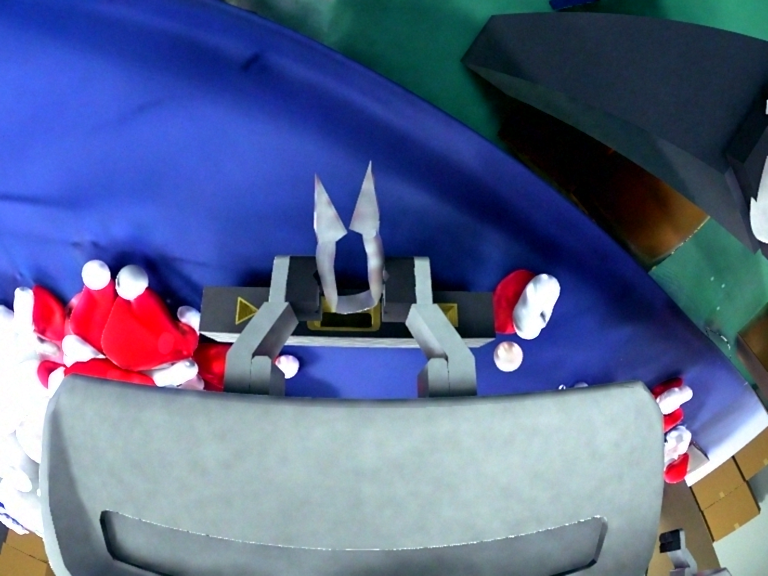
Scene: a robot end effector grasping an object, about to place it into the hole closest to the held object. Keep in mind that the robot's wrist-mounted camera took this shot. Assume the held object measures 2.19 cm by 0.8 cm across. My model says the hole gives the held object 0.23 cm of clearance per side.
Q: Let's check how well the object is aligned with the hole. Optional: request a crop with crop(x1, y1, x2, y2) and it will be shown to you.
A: crop(280, 220, 420, 360)
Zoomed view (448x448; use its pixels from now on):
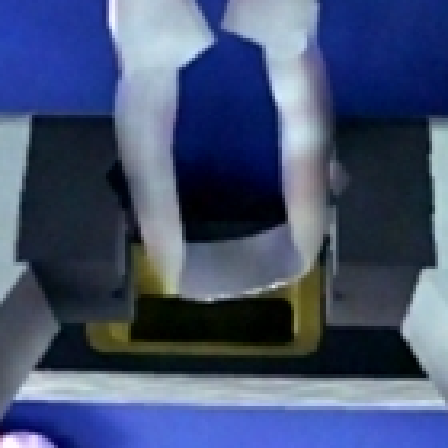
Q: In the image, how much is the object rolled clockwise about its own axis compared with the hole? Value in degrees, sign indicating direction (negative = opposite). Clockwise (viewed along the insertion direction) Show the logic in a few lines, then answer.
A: Across its leading end, its midline runs from [201, 275] to [274, 262]
Matched to the hole, that would run from [201, 267] to [275, 269]
So it's rolled about 11° counterclockwise
Answer: -11
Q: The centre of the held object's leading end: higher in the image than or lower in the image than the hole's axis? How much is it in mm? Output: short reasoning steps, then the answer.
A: Leading end at [238, 268], hole at [203, 299]
Gap along the axis ≈ 2.2 mm
Pushed straight in, it lands at [238, 272]
Its miss has a component of 27.5 px up in the image
Scale that way ≈ 6.92 px/mm
Offset = 27.5 / 6.92 = 4.0 mm
Answer: 4.0 mm higher
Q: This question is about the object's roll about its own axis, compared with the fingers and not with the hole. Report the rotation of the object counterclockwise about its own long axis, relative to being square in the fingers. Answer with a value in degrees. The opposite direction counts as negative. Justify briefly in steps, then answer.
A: Across its leading end, its midline runs from [201, 275] to [274, 262]
Square in the fingers, that would run from [201, 268] to [275, 269]
So it's rolled about 11° counterclockwise
Answer: 11
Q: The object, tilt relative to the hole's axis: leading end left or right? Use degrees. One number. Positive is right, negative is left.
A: 0
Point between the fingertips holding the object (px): [232, 129]
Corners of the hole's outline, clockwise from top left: [112, 254], [298, 258], [297, 345], [108, 341]
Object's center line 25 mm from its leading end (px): [233, 212]
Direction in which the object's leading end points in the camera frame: [-0.05, 0.31, 0.95]
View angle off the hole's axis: 14°
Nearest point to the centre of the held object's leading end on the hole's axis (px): [203, 295]
